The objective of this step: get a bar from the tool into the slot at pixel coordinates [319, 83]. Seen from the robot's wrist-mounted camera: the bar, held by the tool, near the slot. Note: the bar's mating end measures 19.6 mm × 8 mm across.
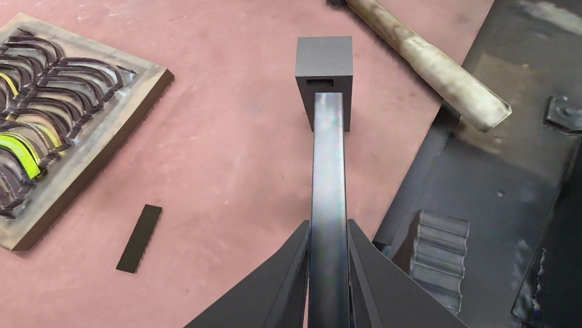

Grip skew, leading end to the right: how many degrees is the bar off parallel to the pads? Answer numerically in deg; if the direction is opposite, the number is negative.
+0.2

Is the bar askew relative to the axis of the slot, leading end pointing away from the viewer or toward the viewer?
Away

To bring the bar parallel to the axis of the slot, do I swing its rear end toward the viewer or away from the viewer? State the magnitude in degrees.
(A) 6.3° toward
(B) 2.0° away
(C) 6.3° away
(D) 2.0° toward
C

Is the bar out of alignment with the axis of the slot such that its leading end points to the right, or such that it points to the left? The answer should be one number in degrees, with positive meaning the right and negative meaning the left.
-0.5

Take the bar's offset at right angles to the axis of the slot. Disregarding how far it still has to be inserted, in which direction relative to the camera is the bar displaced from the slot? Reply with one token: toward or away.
toward

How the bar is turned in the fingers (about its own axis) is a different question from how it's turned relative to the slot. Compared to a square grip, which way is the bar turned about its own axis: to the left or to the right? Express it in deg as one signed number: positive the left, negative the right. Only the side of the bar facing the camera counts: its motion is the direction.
+0.4

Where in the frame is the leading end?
(329,95)

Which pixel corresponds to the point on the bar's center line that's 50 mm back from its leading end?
(329,158)

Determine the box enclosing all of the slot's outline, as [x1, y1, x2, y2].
[305, 79, 333, 87]

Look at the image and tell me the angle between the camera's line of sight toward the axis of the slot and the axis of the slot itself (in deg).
51.4°

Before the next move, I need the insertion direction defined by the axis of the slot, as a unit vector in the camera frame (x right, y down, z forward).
[0.00, -0.95, 0.31]

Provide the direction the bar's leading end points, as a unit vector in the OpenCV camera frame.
[-0.01, -0.91, 0.41]

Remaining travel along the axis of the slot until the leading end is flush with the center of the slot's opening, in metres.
0.0138 m

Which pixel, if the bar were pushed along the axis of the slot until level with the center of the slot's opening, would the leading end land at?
(329,79)

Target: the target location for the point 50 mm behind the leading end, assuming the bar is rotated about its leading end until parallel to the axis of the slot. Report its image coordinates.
(328,161)
